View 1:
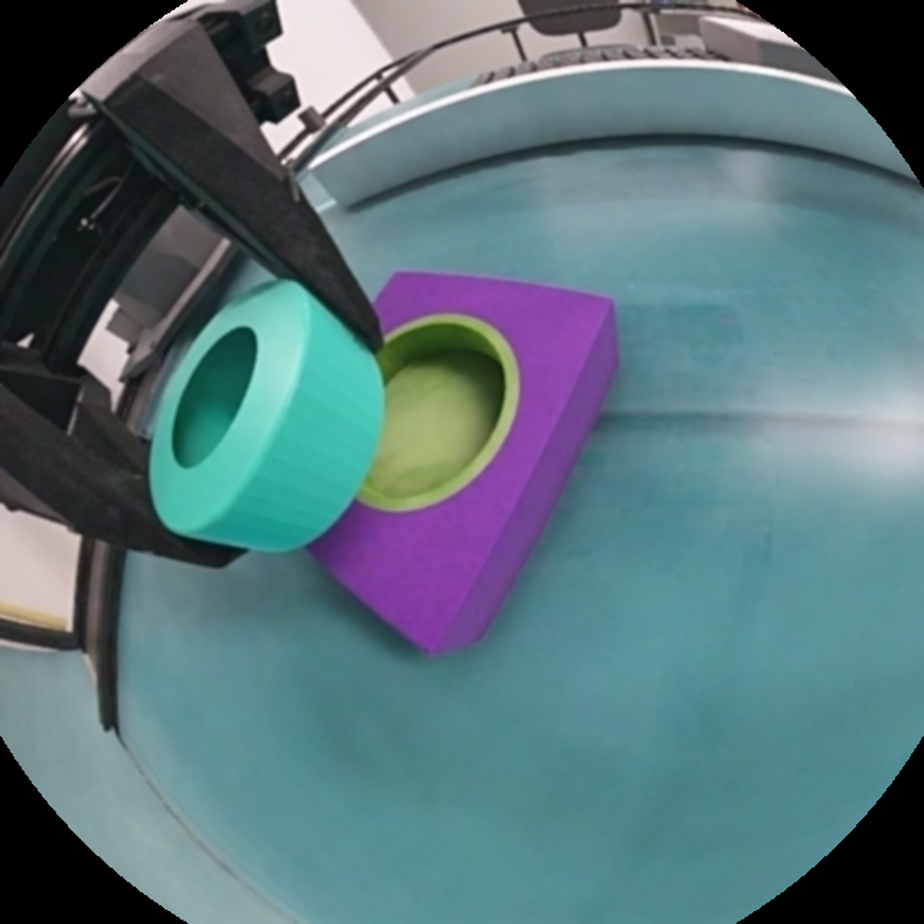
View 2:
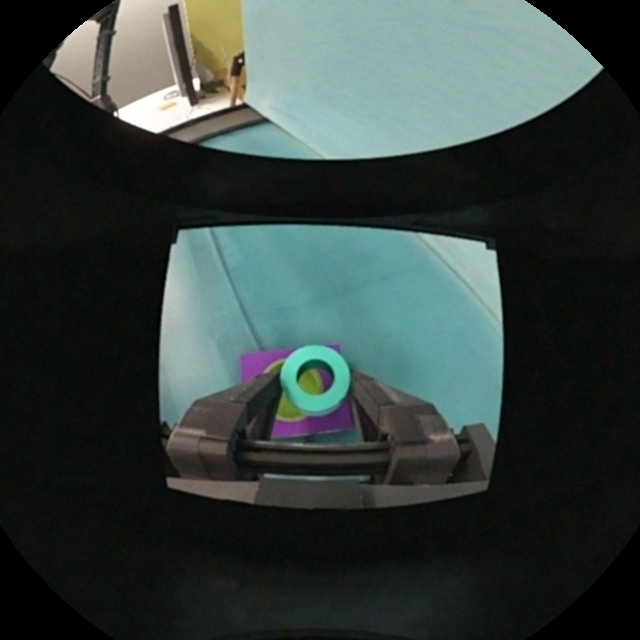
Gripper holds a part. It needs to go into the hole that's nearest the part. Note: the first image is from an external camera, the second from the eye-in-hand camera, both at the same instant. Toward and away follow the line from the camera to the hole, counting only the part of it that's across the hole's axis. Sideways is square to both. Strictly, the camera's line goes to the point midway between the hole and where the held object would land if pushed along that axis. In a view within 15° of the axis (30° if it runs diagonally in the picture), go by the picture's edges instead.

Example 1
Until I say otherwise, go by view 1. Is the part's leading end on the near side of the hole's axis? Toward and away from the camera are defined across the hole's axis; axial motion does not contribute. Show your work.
View 1: leading end at (289, 435), hole at (411, 401)
View 2: leading end at (315, 385), hole at (290, 388)
Let g be the gap along the axis, d the offset away from view 1's camera, and s the offset downward in view 1
s ≈ 19.5 mm
In view 1 it looks 13.3 mm out along the axis: 0.68 g + 0.72 d - 0.13 s = 13.3
In view 2 it looks -5.4 mm out along the axis: 0.22 g - 0.87 d - 0.43 s = -5.4
Solving: g = 21.2 mm, d = 1.9 mm
=> No

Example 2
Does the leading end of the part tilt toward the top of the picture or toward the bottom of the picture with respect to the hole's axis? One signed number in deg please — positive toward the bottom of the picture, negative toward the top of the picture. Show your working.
Leading end at (289, 435)
10 mm back along its center line: (250, 415)
If it were straight, that would be at (248, 413)
The difference has a component of 0.0 px toward the bottom of the picture
At about 5.85 px/mm, that's 0.0 / 5.85 = 0.0 mm
Its tail end leans asin(0.0 / 10) = 0° that way
=> 0

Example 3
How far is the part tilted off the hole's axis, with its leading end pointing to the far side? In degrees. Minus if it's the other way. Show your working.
If it were straight, the part would be seen about 56° from end-on
It's seen about 52° from end-on
Its tail end leans 56 - 52 = 4° to the near side, so its leading end points to the far side
=> 4

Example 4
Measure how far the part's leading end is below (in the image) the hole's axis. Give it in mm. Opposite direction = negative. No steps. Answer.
19.5

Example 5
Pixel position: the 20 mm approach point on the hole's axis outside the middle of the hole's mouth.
(356, 353)

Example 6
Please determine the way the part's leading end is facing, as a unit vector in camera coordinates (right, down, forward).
[0.36, 0.29, 0.89]

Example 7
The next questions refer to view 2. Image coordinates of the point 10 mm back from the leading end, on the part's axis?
(315, 380)

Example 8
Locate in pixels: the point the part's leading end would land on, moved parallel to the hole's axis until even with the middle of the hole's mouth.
(315, 391)

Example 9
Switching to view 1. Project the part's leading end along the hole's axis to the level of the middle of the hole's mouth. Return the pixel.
(358, 470)

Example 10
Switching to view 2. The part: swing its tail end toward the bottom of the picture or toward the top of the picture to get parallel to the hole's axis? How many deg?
4° down

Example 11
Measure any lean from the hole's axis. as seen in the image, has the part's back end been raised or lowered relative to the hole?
it's been raised.

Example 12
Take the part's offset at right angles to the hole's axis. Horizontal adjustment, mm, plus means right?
-19.6 mm

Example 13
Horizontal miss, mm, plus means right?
19.6 mm
